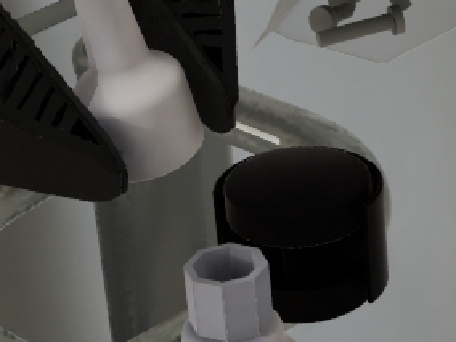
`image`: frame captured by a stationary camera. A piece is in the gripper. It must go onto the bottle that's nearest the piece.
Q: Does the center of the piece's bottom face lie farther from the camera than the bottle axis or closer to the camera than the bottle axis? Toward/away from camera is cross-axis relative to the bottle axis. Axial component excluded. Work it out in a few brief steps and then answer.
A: Bottom at [148, 151], bottle at [225, 264]
Gap along the axis ≈ 24.8 mm
Pushed straight on, it lands at [164, 279]
Its miss has a component of 8.5 px closer to the camera
Scale that way ≈ 2.92 px/mm
Offset = 8.5 / 2.92 = 2.9 mm
Answer: Closer
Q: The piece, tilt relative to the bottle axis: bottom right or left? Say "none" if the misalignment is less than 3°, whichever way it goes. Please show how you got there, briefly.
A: Bottom at [148, 151]
20 mm back along its center line: [116, 48]
If it were straight, that would be at [135, 41]
The difference has a component of 20.2 px left
At about 6.21 px/mm, that's 20.2 / 6.21 = 3.3 mm
Its rear end leans asin(3.3 / 20) = 9° that way, so its bottom points right
Answer: Right
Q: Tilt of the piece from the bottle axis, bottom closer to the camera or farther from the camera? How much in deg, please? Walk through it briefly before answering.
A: If it were straight, the piece would be seen about 63° from end-on
It's seen about 60° from end-on
Its rear end leans 63 - 60 = 3° closer to the camera, so its bottom points farther from the camera
Answer: Farther, 3°
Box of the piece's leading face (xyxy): [92, 119, 205, 186]
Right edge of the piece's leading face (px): [205, 137]
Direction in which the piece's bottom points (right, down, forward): [0.26, 0.77, 0.59]
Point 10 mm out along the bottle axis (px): [220, 214]
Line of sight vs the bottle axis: 60°
